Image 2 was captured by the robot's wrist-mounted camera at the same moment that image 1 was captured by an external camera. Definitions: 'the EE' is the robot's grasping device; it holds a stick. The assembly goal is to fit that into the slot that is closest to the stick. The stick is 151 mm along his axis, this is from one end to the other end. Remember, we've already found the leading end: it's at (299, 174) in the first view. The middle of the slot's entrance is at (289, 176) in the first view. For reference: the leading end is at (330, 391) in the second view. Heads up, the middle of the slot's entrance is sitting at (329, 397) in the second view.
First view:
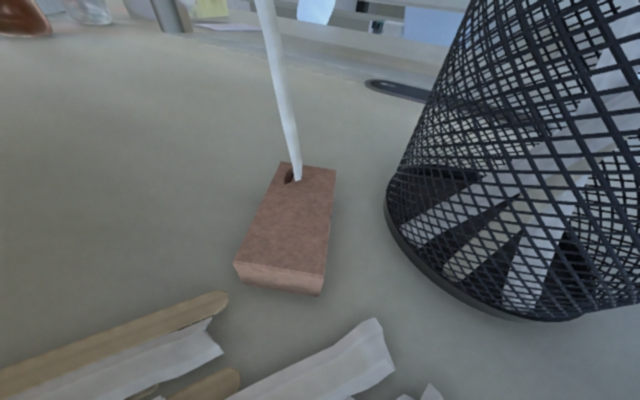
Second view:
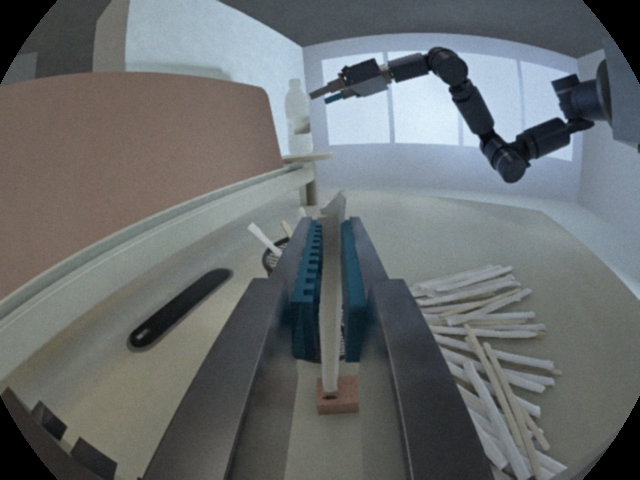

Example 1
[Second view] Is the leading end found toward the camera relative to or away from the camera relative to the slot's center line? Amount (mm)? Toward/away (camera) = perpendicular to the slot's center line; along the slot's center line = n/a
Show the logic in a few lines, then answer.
The second view: leading end at (330, 391), slot at (329, 397)
The first view: leading end at (299, 174), slot at (289, 176)
Let g be the gap along the axis, d the offset away from the second view's camera, and s the offset to the right in the second view
s ≈ 1.0 mm
In the second view it looks 5.1 mm out along the axis: 0.5 g + 0.86 d = 5.1
In the first view it looks 0.7 mm out along the axis: 0.77 g - 0.12 d - 0.63 s = 0.7
Solving: g = 2.4 mm, d = 4.5 mm
Answer: Away, 4.5 mm

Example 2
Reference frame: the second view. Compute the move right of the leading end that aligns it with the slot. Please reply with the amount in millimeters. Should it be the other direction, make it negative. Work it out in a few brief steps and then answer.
Leading end at (330, 391), slot at (329, 397)
Gap along the axis ≈ 2.4 mm
Pushed straight in, it lands at (330, 392)
Its miss has a component of 1.3 px right
Scale that way ≈ 1.35 px/mm
Offset = 1.3 / 1.35 = 1.0 mm
Answer: -1.0

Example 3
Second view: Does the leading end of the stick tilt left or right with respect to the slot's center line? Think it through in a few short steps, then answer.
Leading end at (330, 391)
50 mm back along its center line: (330, 359)
If it were straight, that would be at (325, 348)
The difference has a component of 3.9 px right
At about 1.69 px/mm, that's 3.9 / 1.69 = 2.3 mm
Its tail end leans asin(2.3 / 50) = 3° that way, so its leading end points left
Answer: Left

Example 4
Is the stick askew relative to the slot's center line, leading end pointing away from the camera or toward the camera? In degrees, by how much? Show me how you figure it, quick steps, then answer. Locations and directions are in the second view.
If it were straight, the stick would be seen about 32° from end-on
It's seen about 22° from end-on
Its tail end leans 32 - 22 = 10° toward the camera, so its leading end points away from the camera
Answer: Away, 10°
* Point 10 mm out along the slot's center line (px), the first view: (288, 156)
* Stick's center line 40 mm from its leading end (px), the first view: (274, 57)
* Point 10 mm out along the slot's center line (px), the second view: (328, 390)
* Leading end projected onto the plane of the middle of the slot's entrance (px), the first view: (299, 178)

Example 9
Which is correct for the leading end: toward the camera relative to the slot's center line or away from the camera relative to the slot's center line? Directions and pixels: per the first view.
Toward

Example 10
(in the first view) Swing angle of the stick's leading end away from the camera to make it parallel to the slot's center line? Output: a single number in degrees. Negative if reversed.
-1
